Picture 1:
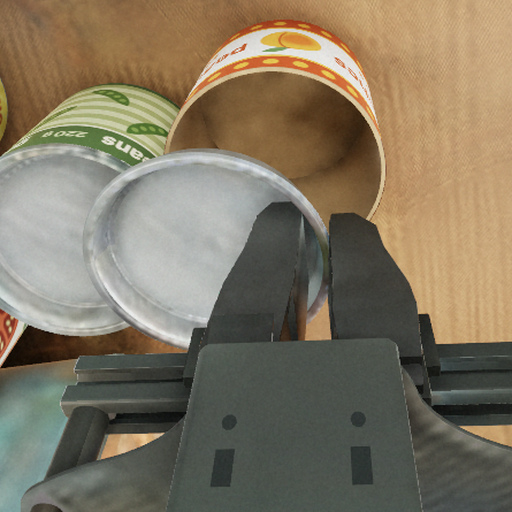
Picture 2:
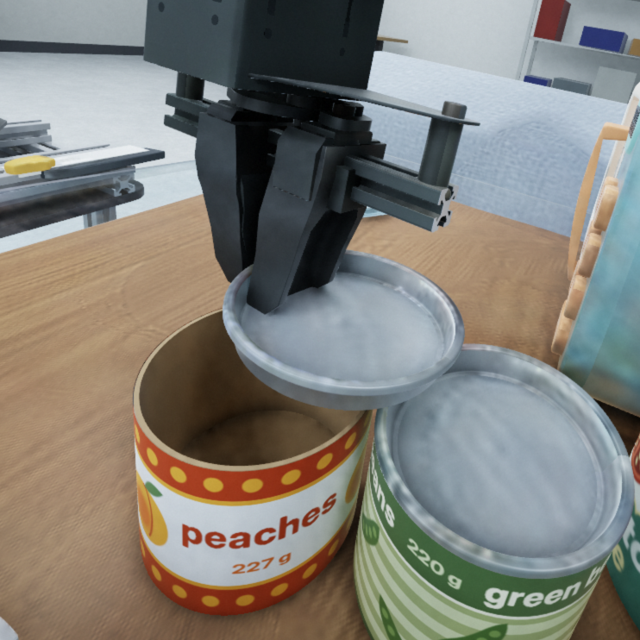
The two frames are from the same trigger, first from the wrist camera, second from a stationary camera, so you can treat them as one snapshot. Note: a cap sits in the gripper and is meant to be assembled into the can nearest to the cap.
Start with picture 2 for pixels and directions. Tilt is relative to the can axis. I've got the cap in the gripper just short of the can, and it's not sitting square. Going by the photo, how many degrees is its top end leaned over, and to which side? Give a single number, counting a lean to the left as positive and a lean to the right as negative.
-4°
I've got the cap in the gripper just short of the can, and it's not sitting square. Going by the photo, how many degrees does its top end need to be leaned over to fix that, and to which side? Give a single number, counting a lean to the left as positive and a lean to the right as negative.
4°
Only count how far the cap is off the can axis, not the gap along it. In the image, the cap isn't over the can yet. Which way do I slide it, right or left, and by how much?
Left, 21.0 mm
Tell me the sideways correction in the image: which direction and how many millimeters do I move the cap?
Left, 21.0 mm
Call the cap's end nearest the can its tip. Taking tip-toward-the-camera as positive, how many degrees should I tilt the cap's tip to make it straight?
-2 degrees
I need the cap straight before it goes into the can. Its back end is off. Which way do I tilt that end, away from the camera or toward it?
Toward the camera.
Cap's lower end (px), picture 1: [213, 240]
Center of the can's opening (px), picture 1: [274, 171]
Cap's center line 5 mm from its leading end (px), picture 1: [210, 253]
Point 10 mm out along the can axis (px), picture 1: [271, 189]
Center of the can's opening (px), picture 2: [267, 366]
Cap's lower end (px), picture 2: [345, 329]
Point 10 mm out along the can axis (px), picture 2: [269, 338]
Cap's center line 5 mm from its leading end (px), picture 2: [349, 314]
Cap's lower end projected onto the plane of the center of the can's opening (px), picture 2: [340, 370]
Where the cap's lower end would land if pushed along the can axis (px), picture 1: [222, 210]
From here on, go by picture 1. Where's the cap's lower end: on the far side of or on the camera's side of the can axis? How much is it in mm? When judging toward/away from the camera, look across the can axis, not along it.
Far side, 16.7 mm
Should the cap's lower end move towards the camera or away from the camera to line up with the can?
Towards
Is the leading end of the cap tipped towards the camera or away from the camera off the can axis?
Towards
